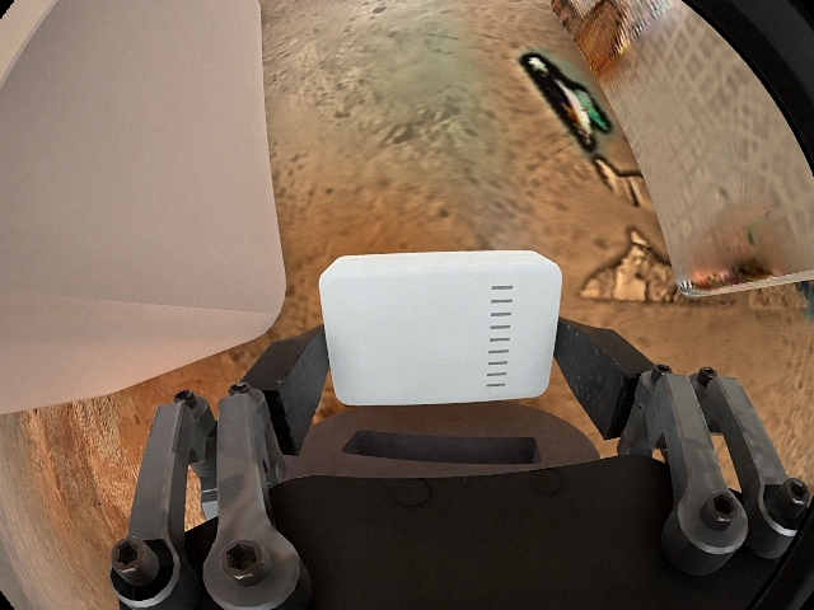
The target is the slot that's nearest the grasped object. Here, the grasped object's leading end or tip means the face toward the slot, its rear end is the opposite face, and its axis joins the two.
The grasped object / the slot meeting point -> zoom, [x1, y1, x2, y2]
[270, 180, 610, 520]
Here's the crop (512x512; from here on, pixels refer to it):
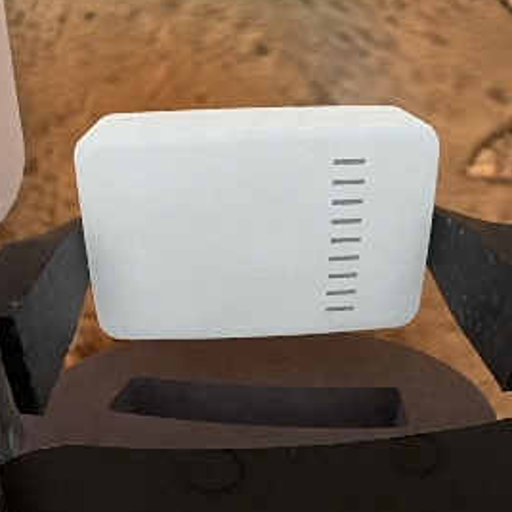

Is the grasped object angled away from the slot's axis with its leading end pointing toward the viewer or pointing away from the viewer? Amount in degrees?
15 deg away

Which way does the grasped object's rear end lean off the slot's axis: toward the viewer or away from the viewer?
Toward

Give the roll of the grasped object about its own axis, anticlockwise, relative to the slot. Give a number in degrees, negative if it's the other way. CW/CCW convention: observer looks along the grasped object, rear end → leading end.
11

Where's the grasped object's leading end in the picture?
(258, 315)

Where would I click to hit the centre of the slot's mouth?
(257, 404)

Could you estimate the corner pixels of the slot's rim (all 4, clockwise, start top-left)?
(132, 375), (398, 387), (409, 427), (104, 410)

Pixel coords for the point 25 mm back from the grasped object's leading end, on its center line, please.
(258, 227)

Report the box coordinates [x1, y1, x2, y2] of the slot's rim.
[104, 375, 409, 427]

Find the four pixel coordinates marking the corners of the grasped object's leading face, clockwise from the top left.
(121, 297), (386, 286), (410, 328), (107, 341)

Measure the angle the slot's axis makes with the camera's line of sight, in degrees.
61

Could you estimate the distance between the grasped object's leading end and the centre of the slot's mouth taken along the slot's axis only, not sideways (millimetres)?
26.7

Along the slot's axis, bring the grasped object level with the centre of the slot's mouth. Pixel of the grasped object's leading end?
(258, 405)
